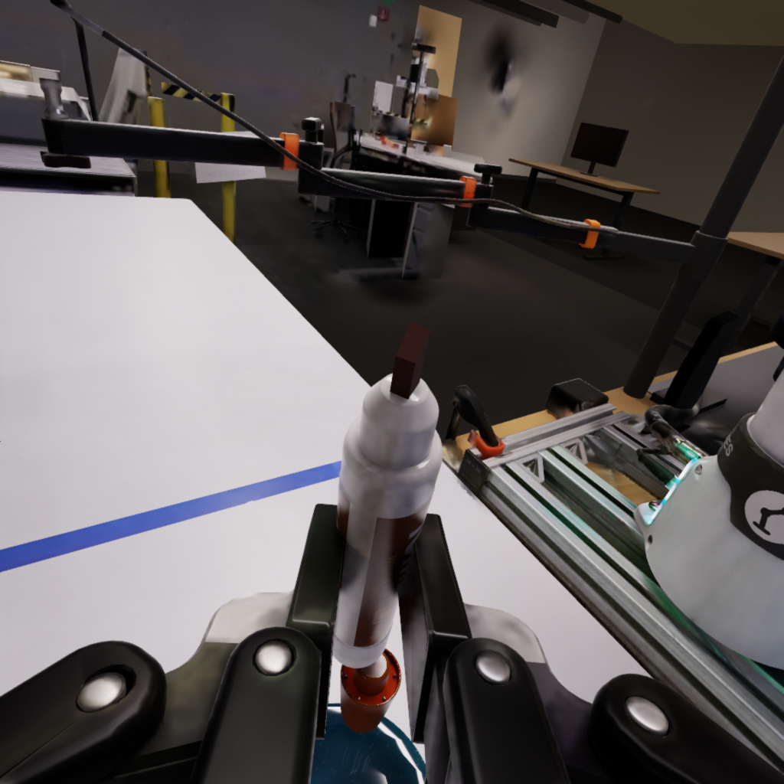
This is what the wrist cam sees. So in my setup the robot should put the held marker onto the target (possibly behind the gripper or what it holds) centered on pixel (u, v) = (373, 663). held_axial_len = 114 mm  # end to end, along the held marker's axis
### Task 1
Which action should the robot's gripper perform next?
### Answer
Swing the held marker's top 12° to the far side, pivoting on its bottom. Shift the held marker 6.7 mm right and 2.9 mm to the near side. Then push it straight on.
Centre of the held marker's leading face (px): [357, 635]
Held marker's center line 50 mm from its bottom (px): [372, 556]
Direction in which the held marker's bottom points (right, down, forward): [-0.12, 0.71, 0.69]
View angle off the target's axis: 29°
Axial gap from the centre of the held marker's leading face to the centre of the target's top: 7.4 mm
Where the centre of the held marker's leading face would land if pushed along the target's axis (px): [354, 648]
